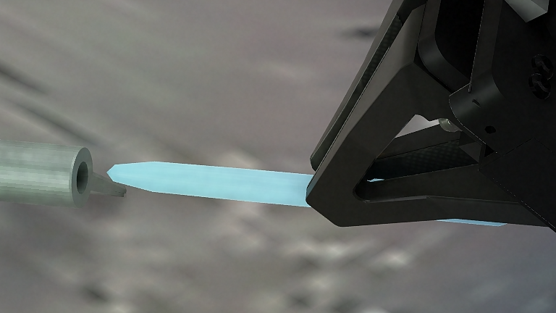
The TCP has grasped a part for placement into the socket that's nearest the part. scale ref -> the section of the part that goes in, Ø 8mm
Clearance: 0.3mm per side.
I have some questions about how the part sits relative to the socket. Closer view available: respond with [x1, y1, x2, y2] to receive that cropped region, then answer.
[60, 80, 260, 280]
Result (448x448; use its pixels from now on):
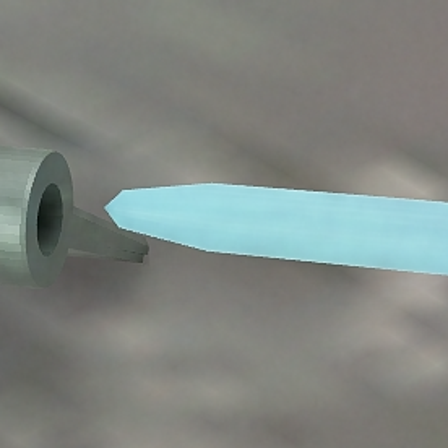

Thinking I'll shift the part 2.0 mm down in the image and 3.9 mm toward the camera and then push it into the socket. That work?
No. Swing the part's back end 5° toward the camera, pivoting on its leading end. Then make that move, and guide it straight in.
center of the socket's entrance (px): [49, 219]
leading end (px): [104, 207]
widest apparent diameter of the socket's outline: 73 px
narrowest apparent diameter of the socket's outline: 25 px
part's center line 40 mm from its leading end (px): [434, 237]
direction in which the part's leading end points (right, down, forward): [-0.98, -0.09, 0.17]
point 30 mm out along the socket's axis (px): [291, 241]
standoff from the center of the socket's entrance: 5.3 mm
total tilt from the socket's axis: 5°
